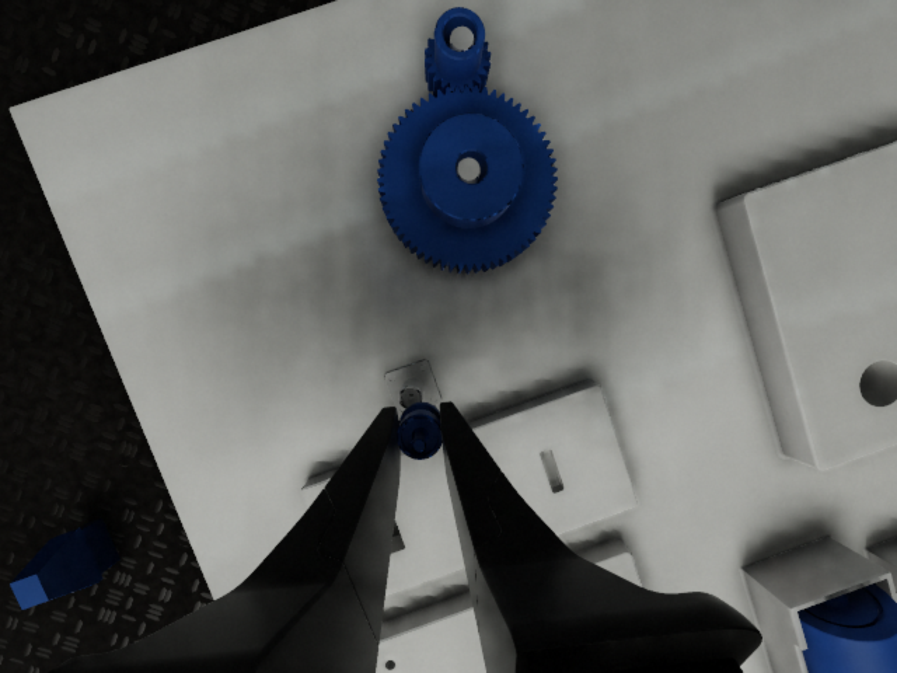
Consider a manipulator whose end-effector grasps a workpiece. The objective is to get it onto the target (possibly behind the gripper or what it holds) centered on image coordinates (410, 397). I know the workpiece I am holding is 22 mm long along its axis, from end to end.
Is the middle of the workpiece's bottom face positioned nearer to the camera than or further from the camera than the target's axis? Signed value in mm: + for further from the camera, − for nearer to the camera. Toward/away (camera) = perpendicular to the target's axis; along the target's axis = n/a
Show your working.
Leading end at (421, 423), target at (410, 397)
Gap along the axis ≈ 0.8 mm
Pushed straight on, it lands at (421, 422)
Its miss has a component of 22.4 px further from the camera
Scale that way ≈ 2.93 px/mm
Offset = 22.4 / 2.93 = 7.6 mm
Answer: +7.6
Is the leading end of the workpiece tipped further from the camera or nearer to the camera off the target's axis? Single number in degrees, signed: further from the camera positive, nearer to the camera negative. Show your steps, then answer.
Leading end at (421, 423)
20 mm back along its center line: (419, 443)
If it were straight, that would be at (418, 445)
The difference has a component of 2.5 px nearer to the camera
At about 3.53 px/mm, that's 2.5 / 3.53 = 0.7 mm
Its rear end leans asin(0.7 / 20) = 2° that way, so its leading end points further from the camera
Answer: +2
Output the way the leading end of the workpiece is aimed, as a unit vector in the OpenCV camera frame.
[-0.05, -0.03, 1.00]
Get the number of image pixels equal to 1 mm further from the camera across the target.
2.9
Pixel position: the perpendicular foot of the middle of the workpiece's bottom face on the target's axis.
(410, 398)
